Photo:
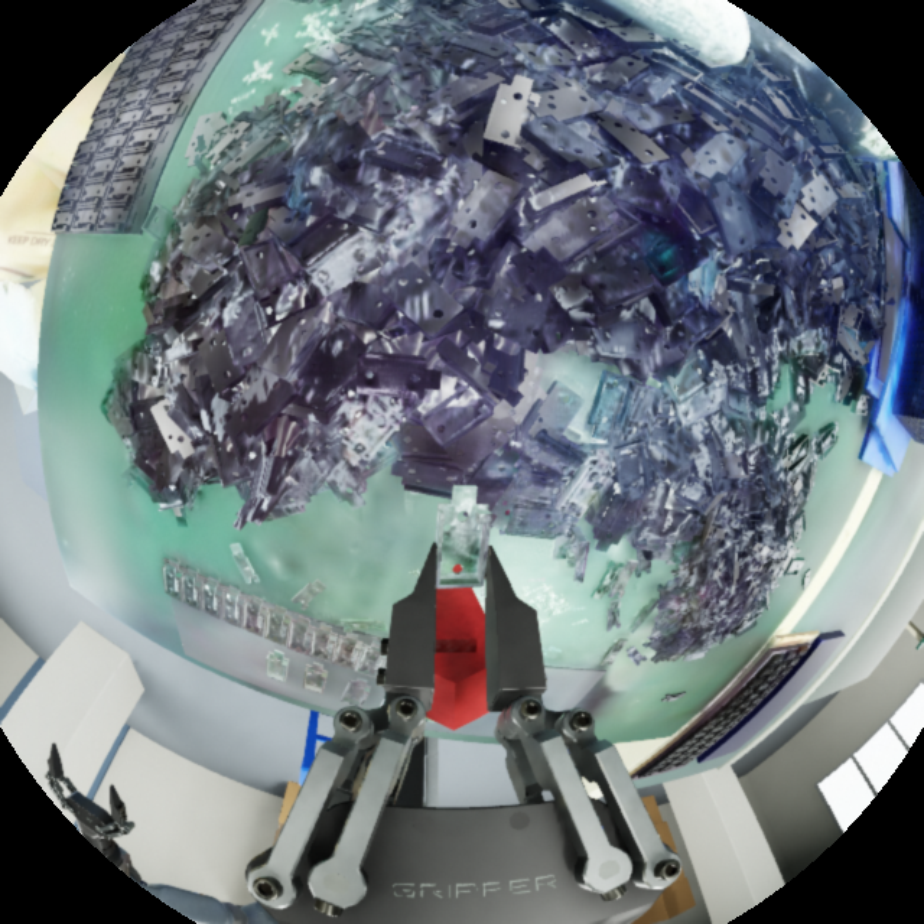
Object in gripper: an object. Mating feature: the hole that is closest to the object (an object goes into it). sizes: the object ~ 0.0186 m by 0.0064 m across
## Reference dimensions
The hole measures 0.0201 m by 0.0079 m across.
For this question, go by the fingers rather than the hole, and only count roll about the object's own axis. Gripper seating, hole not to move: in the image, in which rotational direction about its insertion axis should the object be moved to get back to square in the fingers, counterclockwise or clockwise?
Clockwise
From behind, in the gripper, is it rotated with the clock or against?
against
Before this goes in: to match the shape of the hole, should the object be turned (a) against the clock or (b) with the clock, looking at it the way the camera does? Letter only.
b
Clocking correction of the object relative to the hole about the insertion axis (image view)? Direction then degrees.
CW 10 deg
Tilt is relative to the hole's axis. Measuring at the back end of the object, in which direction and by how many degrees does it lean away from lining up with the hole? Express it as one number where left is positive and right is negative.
-3°
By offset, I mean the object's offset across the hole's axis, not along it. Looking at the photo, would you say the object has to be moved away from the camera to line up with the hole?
No
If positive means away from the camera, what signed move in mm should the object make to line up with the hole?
-3 mm
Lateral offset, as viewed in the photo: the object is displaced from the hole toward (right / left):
Right
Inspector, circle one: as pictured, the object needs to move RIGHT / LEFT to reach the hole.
Left
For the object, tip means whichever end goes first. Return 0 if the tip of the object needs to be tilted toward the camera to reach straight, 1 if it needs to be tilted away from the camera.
1
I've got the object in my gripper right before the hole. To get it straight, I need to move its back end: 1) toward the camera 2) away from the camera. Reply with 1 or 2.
1
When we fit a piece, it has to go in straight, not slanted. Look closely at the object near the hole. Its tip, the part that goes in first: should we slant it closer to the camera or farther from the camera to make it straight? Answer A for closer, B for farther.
B
